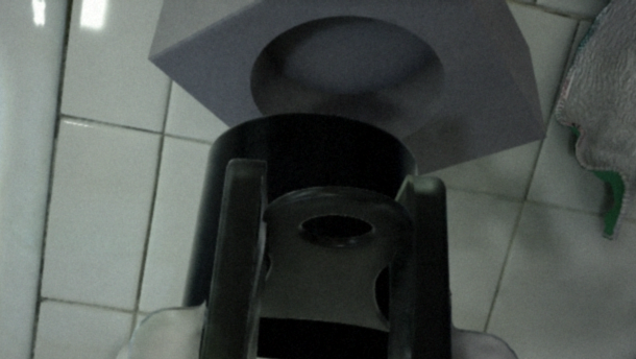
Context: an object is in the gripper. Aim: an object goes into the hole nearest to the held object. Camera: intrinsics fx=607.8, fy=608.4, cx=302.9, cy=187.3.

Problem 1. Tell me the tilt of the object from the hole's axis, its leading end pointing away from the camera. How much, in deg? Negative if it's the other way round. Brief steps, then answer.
If it were straight, the object would be seen about 55° from end-on
It's seen about 63° from end-on
Its back end leans 63 - 55 = 8° further from the camera, so its leading end points nearer to the camera
Final answer: -8
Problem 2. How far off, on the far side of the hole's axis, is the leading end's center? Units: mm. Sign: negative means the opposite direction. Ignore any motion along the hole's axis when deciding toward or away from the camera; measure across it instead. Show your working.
Leading end at x=312, y=162, hole at x=346, y=91
Gap along the axis ≈ 38.2 mm
Pushed straight in, it lands at x=317, y=79
Its miss has a component of 10.8 px nearer to the camera
Scale that way ≈ 1.8 px/mm
Offset = 10.8 / 1.8 = 6.0 mm
Final answer: -6.0
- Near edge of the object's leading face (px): x=311, y=108
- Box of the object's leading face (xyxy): [211, 108, 414, 201]
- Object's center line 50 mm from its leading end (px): x=302, y=307
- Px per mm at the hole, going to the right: 2.6
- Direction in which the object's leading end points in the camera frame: [0.07, -0.91, 0.41]
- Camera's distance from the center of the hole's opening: 23.7 cm
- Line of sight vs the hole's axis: 48°
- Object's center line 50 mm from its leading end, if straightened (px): x=303, y=299
